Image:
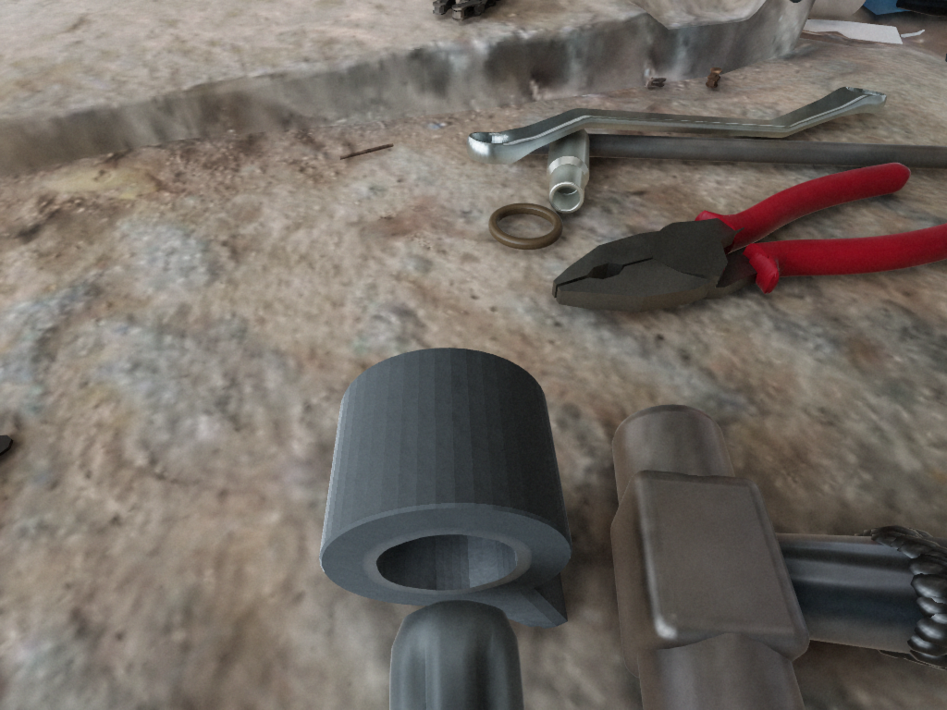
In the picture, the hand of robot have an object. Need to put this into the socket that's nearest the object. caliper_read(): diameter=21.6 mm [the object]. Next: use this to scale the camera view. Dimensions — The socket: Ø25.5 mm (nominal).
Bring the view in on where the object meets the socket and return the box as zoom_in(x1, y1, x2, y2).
zoom_in(330, 470, 570, 710)
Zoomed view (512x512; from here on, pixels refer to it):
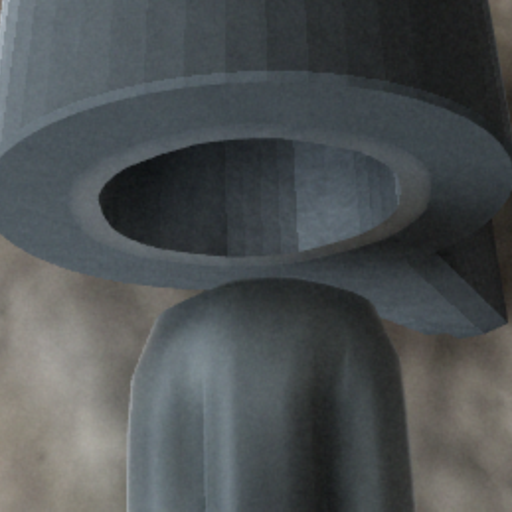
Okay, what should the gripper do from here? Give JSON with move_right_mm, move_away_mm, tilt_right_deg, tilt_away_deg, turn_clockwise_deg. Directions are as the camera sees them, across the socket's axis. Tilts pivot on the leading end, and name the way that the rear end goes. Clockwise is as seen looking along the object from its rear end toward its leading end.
{"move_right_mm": -0.8, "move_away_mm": -2.5, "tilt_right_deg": -1, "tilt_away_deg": 1, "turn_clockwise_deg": 0}
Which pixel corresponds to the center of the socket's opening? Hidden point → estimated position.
(251, 203)
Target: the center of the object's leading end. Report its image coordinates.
(263, 297)
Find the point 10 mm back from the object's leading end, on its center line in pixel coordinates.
(270, 434)
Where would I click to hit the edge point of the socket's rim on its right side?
(403, 196)
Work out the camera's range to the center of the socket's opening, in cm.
10.4 cm
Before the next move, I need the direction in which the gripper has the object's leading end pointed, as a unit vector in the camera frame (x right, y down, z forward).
[-0.07, -0.72, 0.69]
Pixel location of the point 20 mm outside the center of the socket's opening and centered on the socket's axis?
(257, 478)
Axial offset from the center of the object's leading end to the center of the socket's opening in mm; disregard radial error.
7 mm
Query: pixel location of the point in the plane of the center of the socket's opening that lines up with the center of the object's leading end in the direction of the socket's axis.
(261, 214)
